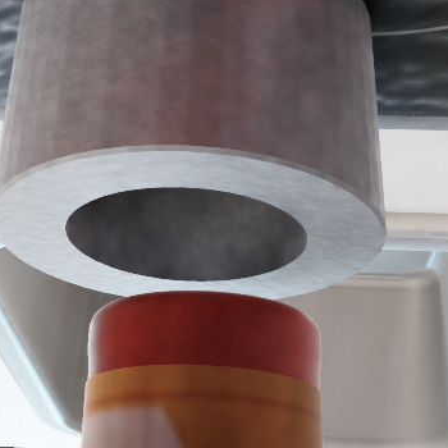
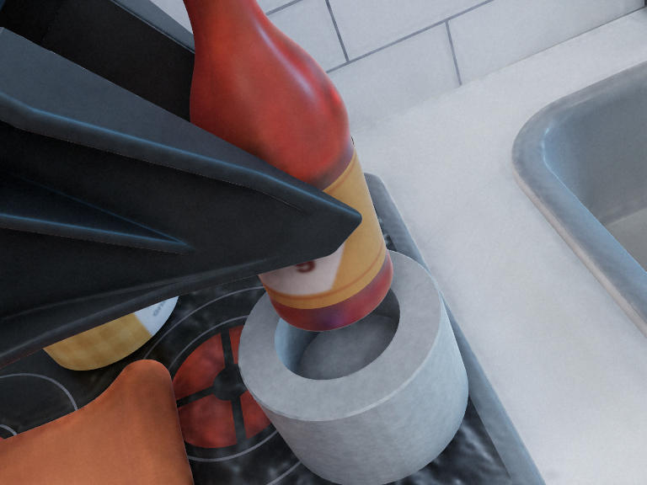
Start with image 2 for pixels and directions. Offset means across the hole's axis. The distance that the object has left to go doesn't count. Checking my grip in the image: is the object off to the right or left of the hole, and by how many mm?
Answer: Right, 4.1 mm
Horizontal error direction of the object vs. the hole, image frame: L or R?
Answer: R
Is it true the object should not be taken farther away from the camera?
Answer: Yes
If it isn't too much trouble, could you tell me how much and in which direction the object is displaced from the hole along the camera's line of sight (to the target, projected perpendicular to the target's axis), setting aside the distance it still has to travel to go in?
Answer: 2.9 mm away from the camera
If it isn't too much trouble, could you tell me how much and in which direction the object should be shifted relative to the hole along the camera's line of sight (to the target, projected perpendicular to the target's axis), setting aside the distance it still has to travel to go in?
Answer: 2.9 mm toward the camera
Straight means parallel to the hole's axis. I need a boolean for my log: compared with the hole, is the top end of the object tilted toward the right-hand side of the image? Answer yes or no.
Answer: yes
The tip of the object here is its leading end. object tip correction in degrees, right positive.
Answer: 3
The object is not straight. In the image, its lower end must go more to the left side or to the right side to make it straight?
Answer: right
